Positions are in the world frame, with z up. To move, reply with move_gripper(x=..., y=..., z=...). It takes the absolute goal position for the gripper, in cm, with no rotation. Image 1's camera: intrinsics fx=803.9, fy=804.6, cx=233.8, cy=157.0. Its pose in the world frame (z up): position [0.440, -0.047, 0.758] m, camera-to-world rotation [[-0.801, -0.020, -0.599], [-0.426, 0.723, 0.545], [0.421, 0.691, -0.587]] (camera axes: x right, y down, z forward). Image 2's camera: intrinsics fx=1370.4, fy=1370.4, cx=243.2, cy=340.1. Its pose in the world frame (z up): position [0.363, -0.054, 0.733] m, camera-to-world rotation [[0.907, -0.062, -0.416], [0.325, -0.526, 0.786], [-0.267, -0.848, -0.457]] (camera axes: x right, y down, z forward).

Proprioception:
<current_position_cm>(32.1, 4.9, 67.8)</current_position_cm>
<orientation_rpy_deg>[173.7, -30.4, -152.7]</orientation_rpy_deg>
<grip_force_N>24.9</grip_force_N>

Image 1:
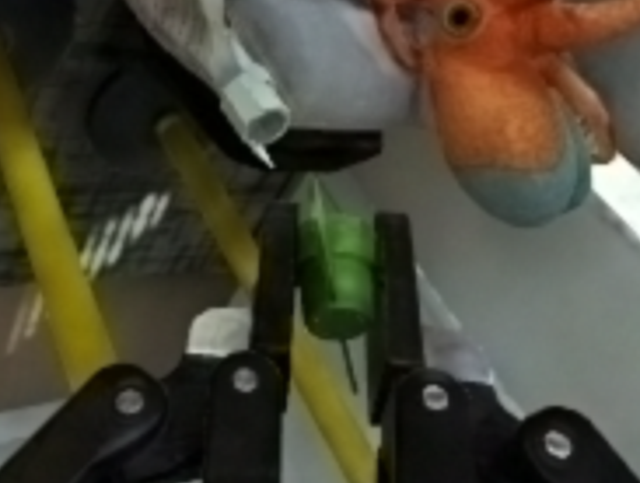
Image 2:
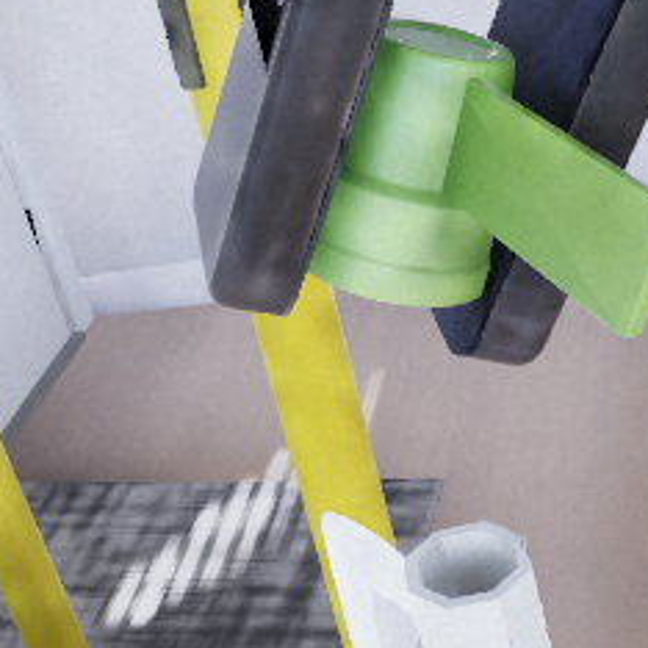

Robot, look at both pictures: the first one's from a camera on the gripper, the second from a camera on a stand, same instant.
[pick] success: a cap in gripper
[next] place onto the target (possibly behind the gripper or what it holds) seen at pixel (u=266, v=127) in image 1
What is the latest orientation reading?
[173.7, -30.4, -152.7]

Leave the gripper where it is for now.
move_gripper(x=32.1, y=4.9, z=67.8)
